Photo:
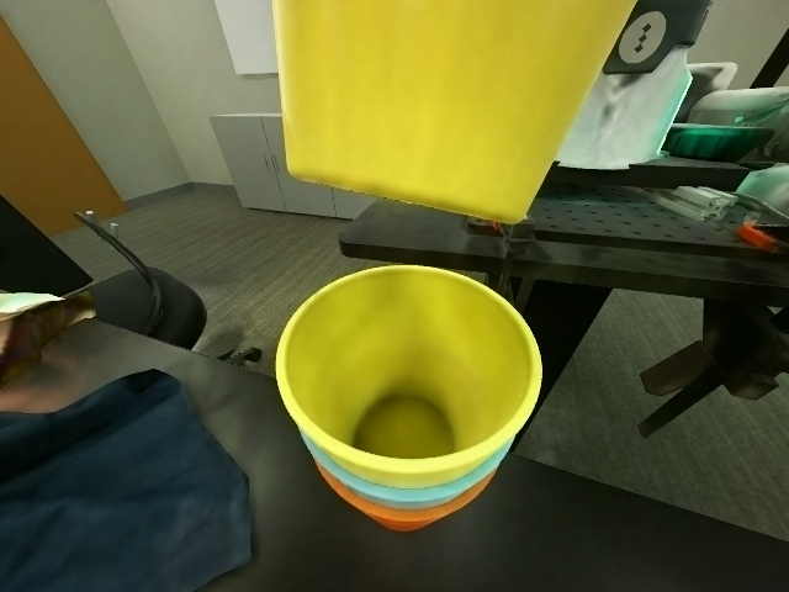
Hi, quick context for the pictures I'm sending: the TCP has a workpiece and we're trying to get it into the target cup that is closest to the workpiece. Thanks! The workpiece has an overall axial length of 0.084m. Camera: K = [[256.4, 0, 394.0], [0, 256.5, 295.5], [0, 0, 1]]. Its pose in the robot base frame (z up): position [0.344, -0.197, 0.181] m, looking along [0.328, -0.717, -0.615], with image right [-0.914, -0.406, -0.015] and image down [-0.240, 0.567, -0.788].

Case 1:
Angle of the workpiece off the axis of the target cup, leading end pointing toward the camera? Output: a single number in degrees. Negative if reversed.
18
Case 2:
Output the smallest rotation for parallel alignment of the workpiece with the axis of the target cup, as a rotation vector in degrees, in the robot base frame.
[-21, 4, 0]
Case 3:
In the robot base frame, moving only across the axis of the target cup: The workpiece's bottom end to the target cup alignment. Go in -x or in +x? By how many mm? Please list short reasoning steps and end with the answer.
Move right ≈ 0.8 mm, along [-0.93, -0.37, 0.00]
Move away from the camera ≈ -8.3 mm, along [0.37, -0.93, 0.00]
x: 0.8 × -0.93 + -8.3 × 0.37 = -3.8 mm
Answer: -x, 3.8 mm
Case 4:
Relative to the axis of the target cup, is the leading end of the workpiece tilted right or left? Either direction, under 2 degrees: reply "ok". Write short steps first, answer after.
Leading end at (405, 202)
30 mm back along its center line: (434, 56)
If it were straight, that would be at (407, 35)
The difference has a component of 29.6 px right
At about 5.06 px/mm, that's 29.6 / 5.06 = 5.8 mm
Its top leans asin(5.8 / 30) = 11° that way, so its leading end points left
Answer: left
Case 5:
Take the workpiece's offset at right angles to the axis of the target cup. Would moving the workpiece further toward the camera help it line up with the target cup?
Yes
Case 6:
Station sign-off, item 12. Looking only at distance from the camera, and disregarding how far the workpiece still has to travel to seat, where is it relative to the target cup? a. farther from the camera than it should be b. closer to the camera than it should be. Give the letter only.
a
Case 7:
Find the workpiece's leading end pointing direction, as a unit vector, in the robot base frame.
[0.07, 0.36, -0.93]
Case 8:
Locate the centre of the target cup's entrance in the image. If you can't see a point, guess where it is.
(406, 328)
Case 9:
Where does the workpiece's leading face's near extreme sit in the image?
(415, 203)
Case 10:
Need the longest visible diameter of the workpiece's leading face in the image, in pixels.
237 px
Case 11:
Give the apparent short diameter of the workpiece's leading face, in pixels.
4 px
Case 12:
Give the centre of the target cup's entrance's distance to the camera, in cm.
8.2 cm
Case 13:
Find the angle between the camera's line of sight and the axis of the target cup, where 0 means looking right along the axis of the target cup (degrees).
45 degrees
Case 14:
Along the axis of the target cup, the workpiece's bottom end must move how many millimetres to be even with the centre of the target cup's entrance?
37.1 mm
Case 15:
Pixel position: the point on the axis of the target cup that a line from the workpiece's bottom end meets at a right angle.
(408, 214)
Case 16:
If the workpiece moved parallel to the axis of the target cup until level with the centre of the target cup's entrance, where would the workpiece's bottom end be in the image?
(404, 311)
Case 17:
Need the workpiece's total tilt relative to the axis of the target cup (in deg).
21 degrees
